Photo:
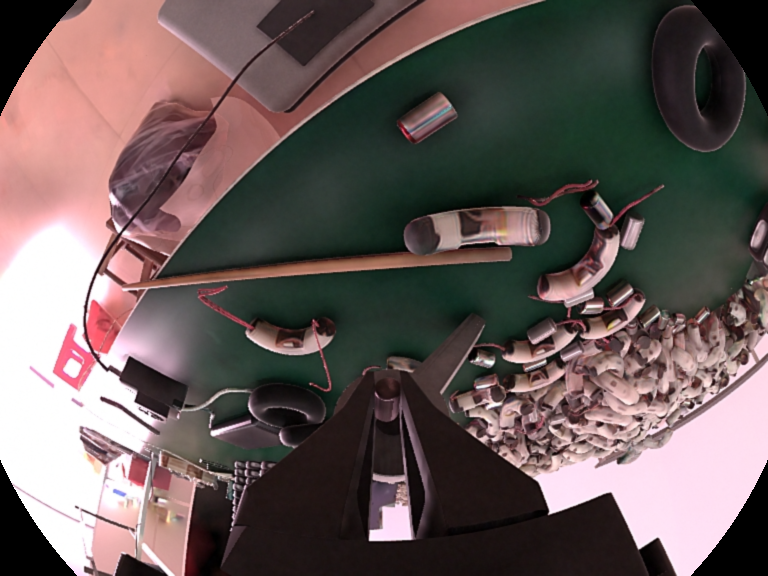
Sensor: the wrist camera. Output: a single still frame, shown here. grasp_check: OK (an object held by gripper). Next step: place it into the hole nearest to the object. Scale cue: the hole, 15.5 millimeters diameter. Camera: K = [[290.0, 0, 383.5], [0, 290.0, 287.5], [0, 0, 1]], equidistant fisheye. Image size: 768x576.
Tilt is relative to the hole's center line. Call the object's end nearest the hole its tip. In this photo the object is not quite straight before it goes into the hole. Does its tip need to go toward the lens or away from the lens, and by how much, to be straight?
Away from the lens, 9°
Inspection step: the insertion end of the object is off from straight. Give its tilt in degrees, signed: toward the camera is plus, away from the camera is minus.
9°
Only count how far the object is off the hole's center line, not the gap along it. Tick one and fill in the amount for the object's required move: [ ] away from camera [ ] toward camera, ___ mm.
Toward camera, 1.9 mm
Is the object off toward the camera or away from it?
away
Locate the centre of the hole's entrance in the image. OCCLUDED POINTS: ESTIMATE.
(392, 419)
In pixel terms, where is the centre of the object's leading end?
(385, 411)
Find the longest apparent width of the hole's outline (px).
35 px
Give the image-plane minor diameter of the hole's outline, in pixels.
32 px
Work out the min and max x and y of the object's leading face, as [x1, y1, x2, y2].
[373, 401, 398, 422]
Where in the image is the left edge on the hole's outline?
(375, 416)
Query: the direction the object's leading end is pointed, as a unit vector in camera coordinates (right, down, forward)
[-0.05, 0.81, 0.58]
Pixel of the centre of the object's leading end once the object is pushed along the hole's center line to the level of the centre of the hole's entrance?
(385, 413)
